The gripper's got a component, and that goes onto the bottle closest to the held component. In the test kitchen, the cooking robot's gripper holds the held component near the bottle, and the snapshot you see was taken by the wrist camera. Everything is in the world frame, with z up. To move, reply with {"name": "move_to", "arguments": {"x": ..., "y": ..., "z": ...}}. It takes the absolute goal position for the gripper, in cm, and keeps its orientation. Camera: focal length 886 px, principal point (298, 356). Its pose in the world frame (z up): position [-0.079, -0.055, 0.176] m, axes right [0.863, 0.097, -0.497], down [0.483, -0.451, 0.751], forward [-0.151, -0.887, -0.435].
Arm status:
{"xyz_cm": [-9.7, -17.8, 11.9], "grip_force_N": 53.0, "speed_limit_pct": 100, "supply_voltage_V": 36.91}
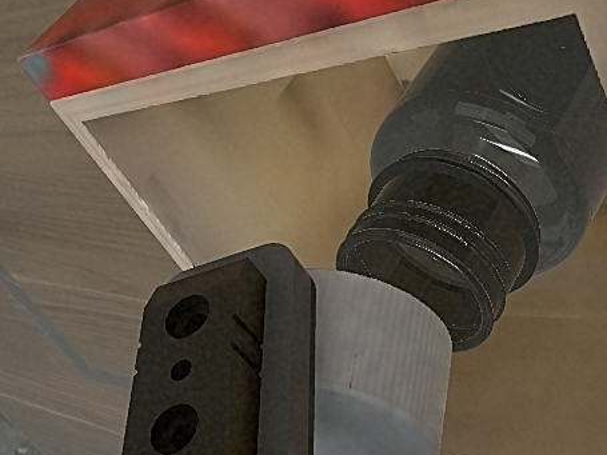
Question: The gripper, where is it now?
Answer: [-9.7, -17.8, 11.9]
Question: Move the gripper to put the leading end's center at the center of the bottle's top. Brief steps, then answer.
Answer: Now at [-9.7, -17.8, 11.9]
Move by [0.5, -1.9, -2.5]
x: -9.7 + 0.5 = -9.2
y: -17.8 - 1.9 = -19.7
z: 11.9 - 2.5 = 9.4
Final answer: {"name": "move_to", "arguments": {"x": -9.2, "y": -19.7, "z": 9.4}}
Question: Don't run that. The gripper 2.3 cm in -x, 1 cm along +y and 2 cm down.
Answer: {"name": "move_to", "arguments": {"x": -12.0, "y": -16.8, "z": 9.9}}
